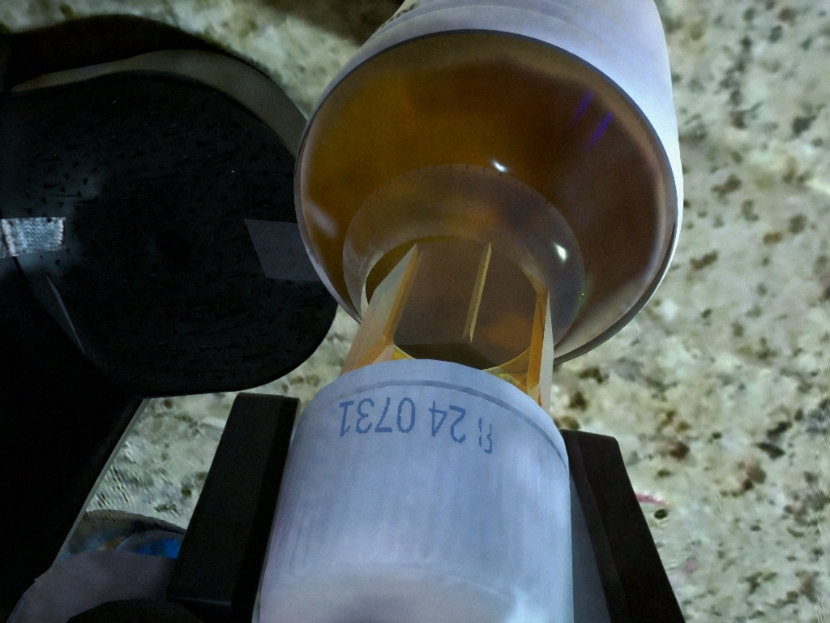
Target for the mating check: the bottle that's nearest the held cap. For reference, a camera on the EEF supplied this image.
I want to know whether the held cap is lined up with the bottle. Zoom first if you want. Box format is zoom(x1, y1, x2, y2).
zoom(140, 133, 630, 623)
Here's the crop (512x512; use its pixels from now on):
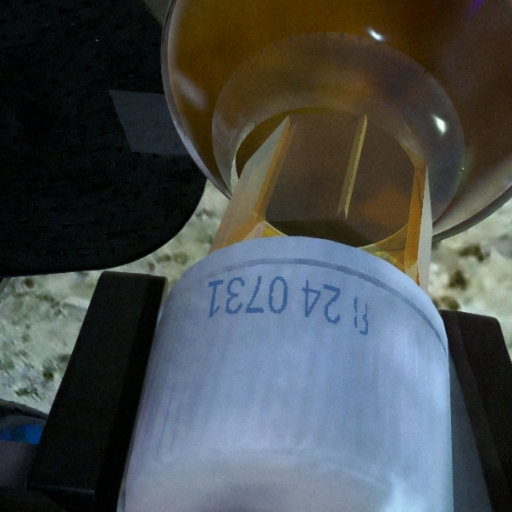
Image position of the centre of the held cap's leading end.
[302, 344]
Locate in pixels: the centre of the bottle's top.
[313, 300]
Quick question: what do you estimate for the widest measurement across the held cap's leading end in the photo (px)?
288 px
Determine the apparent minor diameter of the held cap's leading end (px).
197 px
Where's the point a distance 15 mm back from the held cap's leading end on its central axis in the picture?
[286, 463]
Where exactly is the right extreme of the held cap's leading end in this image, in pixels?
[444, 371]
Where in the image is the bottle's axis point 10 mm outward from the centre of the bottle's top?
[298, 359]
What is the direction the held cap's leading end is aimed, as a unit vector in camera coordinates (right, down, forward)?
[0.11, -0.62, 0.78]
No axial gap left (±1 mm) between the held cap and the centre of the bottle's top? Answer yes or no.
No
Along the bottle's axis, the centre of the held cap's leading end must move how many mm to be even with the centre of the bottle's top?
7.4 mm
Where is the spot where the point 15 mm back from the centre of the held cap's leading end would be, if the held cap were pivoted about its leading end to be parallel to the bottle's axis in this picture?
[275, 449]
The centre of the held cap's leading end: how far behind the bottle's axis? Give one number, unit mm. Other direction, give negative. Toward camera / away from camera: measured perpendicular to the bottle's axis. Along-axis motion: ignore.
0.1
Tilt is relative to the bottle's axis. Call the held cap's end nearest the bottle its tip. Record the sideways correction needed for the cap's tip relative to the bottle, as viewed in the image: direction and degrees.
Right, 5.1°
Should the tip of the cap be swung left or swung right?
It should be swung right.
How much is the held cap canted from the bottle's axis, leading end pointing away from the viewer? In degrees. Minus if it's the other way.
-6.2
